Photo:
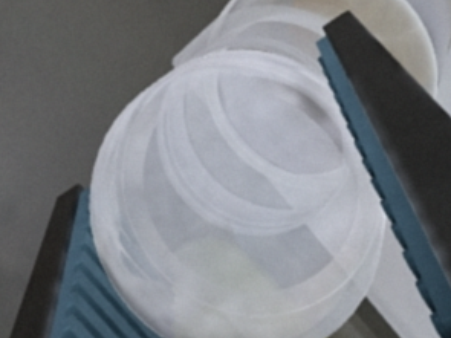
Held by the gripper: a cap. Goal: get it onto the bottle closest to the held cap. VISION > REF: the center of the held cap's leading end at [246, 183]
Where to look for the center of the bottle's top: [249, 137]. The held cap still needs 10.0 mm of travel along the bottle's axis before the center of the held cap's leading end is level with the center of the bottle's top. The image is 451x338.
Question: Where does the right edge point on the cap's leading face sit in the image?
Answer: [387, 199]
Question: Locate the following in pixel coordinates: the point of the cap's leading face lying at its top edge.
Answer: [250, 49]
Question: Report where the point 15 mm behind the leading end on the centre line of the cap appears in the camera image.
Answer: [232, 206]
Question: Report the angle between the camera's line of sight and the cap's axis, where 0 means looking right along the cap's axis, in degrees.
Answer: 14.4
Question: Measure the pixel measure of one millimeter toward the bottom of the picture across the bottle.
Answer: 5.7
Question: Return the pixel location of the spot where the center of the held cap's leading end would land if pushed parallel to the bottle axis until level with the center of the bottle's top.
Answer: [262, 164]
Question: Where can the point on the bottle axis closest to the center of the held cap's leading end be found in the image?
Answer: [232, 153]
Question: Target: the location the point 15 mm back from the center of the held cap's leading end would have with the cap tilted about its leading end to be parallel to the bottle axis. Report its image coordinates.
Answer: [216, 216]
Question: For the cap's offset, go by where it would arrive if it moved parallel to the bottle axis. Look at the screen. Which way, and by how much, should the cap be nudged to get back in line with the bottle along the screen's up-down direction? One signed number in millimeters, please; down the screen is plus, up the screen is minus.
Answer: -4.5 mm
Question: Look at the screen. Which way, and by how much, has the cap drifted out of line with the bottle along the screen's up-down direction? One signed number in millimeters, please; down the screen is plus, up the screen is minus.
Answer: +4.5 mm
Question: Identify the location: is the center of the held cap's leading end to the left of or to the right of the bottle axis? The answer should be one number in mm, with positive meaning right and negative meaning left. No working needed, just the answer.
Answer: 2.3
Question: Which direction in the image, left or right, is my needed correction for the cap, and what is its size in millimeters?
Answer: Left, 2.3 mm
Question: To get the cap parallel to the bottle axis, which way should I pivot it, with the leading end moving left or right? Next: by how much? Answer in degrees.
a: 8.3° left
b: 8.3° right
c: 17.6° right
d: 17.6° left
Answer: b
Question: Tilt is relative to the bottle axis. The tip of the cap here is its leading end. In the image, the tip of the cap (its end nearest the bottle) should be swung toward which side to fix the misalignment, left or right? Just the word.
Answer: right
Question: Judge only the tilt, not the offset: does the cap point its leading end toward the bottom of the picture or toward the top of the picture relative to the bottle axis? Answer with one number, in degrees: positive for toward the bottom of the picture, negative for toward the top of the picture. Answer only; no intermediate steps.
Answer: 6.8
